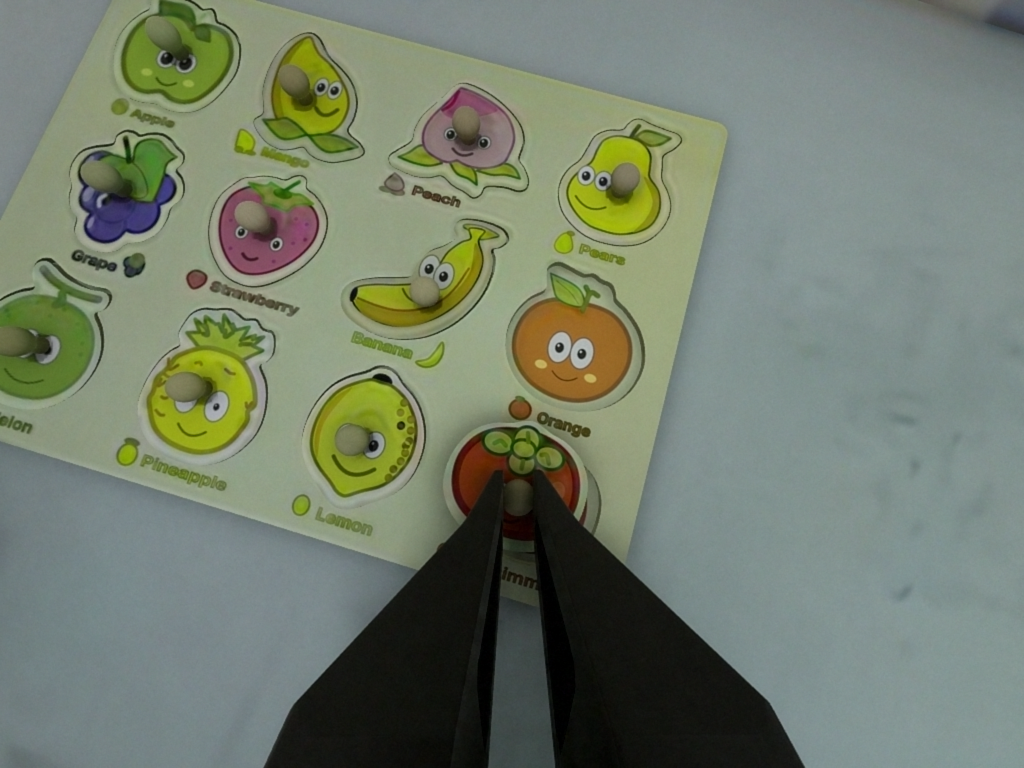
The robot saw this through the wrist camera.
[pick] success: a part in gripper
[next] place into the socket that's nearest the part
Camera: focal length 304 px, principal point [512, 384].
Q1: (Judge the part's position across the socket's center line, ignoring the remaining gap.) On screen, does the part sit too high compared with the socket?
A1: Yes
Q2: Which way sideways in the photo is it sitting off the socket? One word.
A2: left
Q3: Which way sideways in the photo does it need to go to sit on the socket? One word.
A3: right
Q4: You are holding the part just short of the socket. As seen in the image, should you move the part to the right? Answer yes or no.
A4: Yes
